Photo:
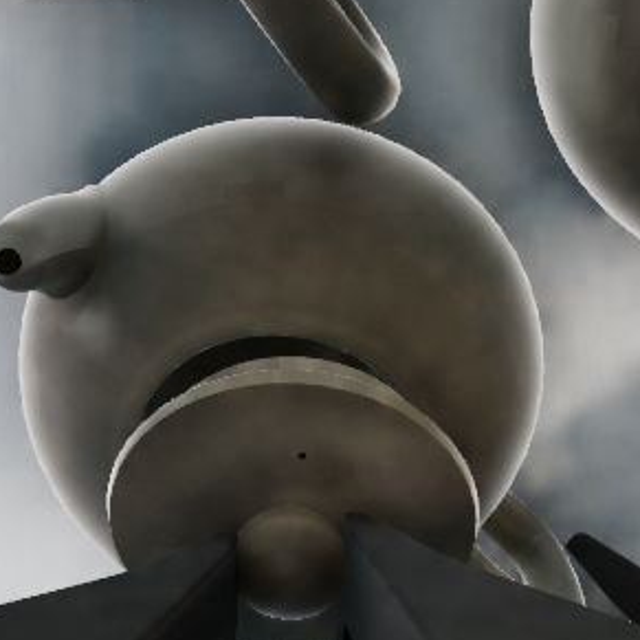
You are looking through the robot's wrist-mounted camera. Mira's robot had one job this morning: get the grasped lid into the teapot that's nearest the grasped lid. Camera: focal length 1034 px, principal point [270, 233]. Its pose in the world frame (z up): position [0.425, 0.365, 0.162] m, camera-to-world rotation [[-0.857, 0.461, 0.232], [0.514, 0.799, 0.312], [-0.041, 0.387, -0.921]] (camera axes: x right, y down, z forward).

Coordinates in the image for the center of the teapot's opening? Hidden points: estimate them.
[275, 464]

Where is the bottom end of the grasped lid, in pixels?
[293, 468]

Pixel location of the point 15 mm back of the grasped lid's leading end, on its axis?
[289, 557]

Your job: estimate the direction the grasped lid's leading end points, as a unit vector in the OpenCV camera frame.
[0.05, -0.49, 0.87]

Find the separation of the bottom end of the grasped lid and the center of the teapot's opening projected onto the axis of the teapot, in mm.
8.3 mm

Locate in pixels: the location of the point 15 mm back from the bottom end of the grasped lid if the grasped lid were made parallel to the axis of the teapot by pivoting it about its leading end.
[291, 545]

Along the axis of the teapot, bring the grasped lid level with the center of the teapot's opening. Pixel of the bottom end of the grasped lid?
[295, 431]

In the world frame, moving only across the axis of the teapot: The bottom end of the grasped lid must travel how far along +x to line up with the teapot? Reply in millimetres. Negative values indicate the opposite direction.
5.1

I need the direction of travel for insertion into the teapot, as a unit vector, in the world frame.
[0.00, 0.00, -1.00]

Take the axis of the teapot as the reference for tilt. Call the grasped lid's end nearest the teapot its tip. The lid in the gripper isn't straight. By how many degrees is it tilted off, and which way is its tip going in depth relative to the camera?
7°, tip toward the camera

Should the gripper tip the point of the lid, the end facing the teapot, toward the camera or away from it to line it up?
Away from it

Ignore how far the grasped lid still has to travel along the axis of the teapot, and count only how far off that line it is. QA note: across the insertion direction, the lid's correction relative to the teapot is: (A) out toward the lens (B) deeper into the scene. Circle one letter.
B

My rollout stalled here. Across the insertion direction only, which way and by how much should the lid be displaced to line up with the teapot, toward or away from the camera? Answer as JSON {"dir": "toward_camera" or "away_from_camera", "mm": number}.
{"dir": "away_from_camera", "mm": 5.5}

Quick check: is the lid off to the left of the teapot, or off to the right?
It's off to the right.

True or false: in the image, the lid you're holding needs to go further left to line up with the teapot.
True
